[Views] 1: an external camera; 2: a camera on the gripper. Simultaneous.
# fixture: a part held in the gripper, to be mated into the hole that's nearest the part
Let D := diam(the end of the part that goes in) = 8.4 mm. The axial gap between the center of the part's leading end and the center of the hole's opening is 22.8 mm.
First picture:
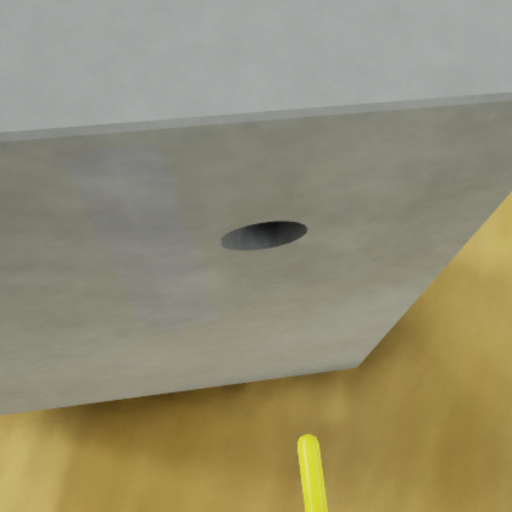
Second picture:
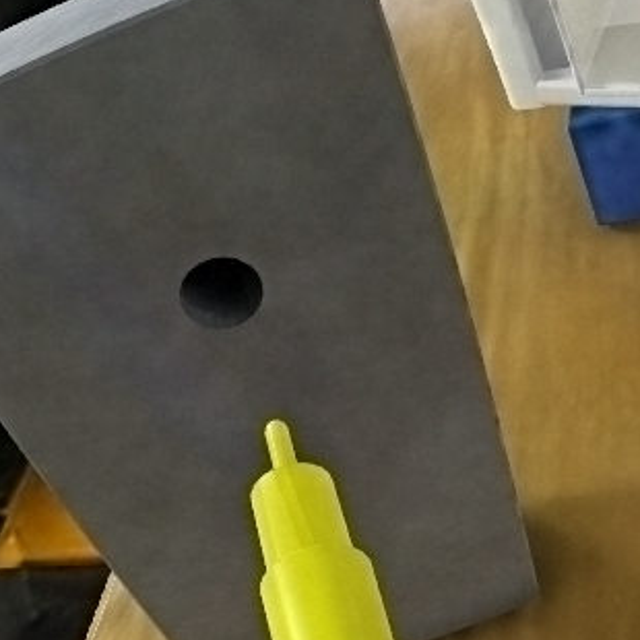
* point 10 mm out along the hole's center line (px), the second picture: (229, 338)
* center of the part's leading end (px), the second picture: (274, 423)
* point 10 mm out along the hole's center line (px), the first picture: (275, 318)
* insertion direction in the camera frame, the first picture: [-0.17, -0.89, 0.42]
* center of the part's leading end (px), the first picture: (306, 434)
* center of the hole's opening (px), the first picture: (263, 236)
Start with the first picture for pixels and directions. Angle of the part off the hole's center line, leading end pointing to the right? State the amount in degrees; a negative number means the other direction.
+1
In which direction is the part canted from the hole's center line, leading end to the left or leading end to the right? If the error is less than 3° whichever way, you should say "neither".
neither
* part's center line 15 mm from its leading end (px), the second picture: (302, 532)
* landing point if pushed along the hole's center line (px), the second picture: (249, 310)
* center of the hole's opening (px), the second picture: (221, 294)
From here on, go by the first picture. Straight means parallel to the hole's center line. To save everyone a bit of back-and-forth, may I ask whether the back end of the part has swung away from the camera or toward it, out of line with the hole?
Away
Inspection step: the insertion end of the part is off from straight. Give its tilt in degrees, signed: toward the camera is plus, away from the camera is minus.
7°
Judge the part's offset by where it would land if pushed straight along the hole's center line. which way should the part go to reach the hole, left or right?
left
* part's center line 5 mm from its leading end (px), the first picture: (312, 479)
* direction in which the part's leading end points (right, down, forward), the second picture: [-0.21, -0.69, 0.69]
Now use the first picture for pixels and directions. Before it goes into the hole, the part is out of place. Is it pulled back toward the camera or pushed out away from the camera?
Pushed out
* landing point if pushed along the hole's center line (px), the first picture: (278, 243)
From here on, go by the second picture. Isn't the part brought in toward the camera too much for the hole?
No
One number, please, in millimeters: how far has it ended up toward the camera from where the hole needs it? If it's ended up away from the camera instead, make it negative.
-3 mm
